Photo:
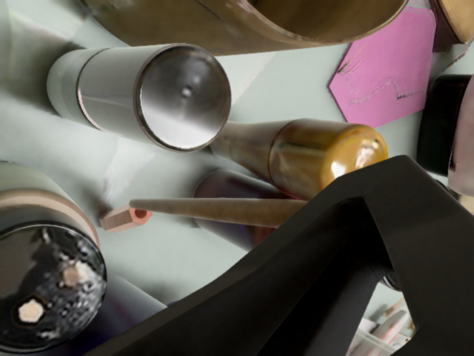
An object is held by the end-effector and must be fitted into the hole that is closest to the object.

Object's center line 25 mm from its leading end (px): [153, 205]
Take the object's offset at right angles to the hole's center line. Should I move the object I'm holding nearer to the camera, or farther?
I should move it farther.
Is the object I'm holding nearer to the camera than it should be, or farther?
It's nearer than it should be.
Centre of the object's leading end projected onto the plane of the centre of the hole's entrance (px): [131, 204]
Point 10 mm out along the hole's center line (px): [149, 209]
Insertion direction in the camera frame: [-0.50, 0.18, 0.85]
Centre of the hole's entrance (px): [140, 212]
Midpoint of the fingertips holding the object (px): [382, 186]
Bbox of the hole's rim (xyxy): [134, 205, 146, 218]
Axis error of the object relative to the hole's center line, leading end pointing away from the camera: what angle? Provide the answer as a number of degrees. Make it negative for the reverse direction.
4
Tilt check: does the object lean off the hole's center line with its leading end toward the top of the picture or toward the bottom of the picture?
Up
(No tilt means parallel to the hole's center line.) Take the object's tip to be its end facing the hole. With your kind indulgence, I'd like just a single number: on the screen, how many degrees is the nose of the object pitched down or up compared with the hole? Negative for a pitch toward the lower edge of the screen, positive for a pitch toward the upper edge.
+8°
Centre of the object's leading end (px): [132, 203]
